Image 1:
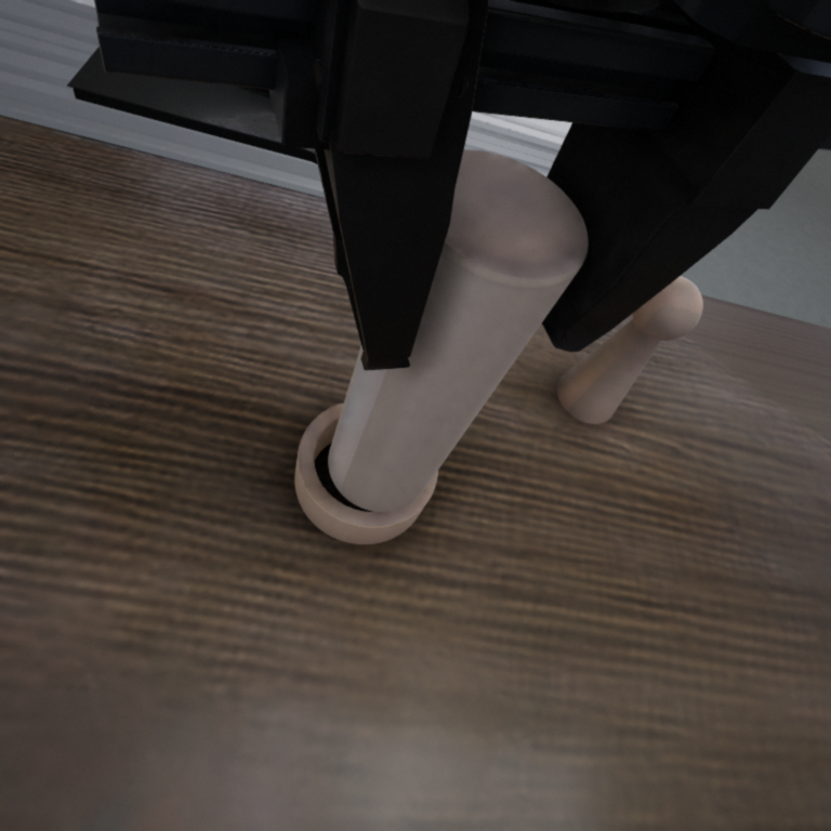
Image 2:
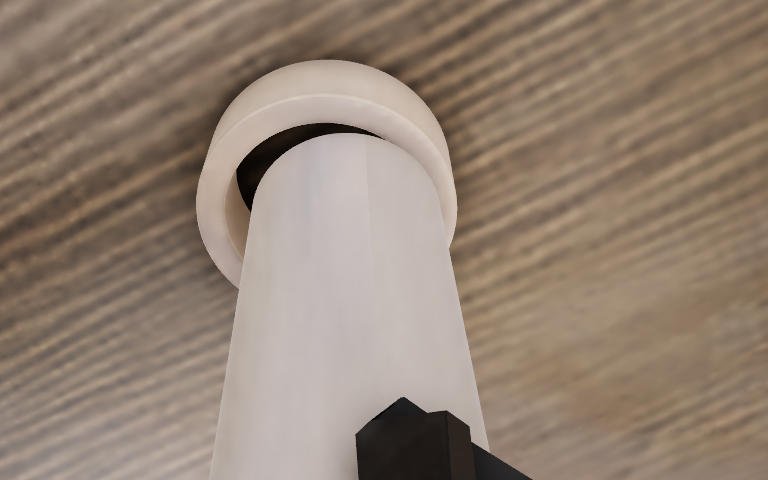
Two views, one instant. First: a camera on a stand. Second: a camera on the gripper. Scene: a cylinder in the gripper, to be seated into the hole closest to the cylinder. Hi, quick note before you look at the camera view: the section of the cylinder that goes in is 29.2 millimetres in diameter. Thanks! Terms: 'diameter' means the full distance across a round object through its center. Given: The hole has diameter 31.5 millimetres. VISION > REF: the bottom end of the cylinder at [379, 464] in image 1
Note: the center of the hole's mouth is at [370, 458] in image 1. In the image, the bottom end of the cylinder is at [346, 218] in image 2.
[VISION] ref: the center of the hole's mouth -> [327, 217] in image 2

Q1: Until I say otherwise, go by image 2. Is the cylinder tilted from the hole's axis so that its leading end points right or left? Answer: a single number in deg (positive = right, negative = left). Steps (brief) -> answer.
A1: Leading end at [346, 218]
50 mm back along its center line: [350, 445]
If it were straight, that would be at [339, 449]
The difference has a component of 10.6 px right
At about 9.2 px/mm, that's 10.6 / 9.2 = 1.2 mm
Its back end leans asin(1.2 / 50) = 1° that way, so its leading end points left
Final answer: -1
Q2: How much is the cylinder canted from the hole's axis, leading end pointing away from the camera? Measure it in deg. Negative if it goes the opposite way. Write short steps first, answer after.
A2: If it were straight, the cylinder would be seen about 30° from end-on
It's seen about 30° from end-on
Its back end leans 30 - 30 = 0°
Final answer: 0
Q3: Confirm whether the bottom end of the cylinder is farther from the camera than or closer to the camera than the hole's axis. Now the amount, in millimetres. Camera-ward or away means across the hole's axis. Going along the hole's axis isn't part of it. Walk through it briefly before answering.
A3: Image 2: leading end at [346, 218], hole at [327, 217]
Image 1: leading end at [379, 464], hole at [370, 458]
Let g be the gap along the axis, d the offset away from image 2's camera, and s the offset to the right in image 2
s ≈ 3.0 mm
In image 2 it looks -0.1 mm out along the axis: 0.51 g + 0.86 d - 0.02 s = -0.1
In image 1 it looks -0.5 mm out along the axis: 0.48 g - 0.81 d - 0.35 s = -0.5
Solving: g = 0.5 mm, d = -0.4 mm
Final answer: Closer, 0.4 mm
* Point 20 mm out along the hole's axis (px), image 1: [383, 423]
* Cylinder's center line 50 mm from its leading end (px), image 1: [429, 360]
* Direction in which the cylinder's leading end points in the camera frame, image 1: [-0.26, 0.51, 0.82]
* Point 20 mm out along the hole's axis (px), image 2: [322, 291]
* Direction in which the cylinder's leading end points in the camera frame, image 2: [-0.04, -0.52, 0.86]
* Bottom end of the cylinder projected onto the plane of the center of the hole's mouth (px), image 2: [346, 216]
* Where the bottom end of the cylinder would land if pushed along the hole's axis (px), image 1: [378, 465]
